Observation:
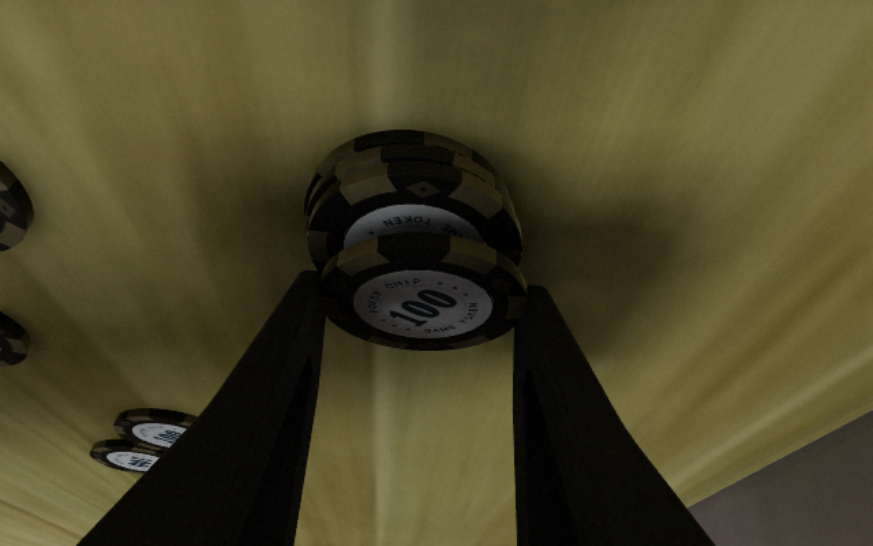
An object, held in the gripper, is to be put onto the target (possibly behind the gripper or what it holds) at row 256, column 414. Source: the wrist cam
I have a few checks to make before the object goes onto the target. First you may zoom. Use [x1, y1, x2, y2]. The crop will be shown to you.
[190, 20, 650, 480]
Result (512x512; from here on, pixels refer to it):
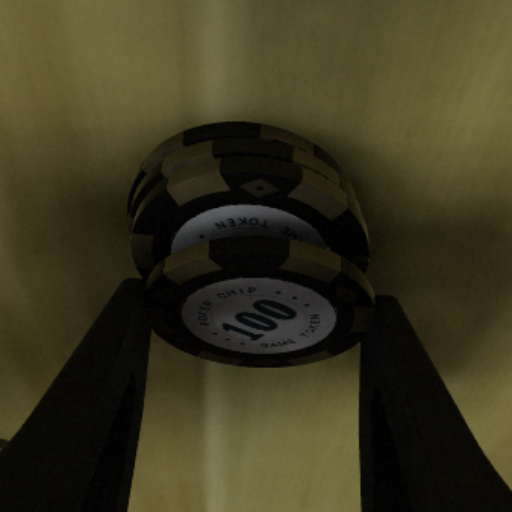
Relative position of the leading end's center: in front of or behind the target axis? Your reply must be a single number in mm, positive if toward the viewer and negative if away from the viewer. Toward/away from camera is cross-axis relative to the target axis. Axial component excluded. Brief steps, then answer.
Leading end at (259, 304), target at (250, 262)
Gap along the axis ≈ 2.9 mm
Pushed straight on, it lands at (260, 291)
Its miss has a component of 28.0 px away from the viewer
Scale that way ≈ 3.56 px/mm
Offset = 28.0 / 3.56 = 7.9 mm
Final answer: -7.9
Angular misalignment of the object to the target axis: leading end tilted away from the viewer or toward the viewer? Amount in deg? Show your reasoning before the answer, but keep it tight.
If it were straight, the object would be seen about 54° from end-on
It's seen about 59° from end-on
Its rear end leans 59 - 54 = 5° away from the viewer, so its leading end points toward the viewer
Final answer: 5° toward
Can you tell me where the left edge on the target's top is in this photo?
(130, 254)
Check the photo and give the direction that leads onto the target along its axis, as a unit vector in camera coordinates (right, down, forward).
[0.03, -0.79, 0.62]
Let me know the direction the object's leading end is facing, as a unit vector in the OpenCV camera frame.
[0.02, -0.84, 0.54]
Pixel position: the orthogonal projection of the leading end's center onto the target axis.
(249, 275)
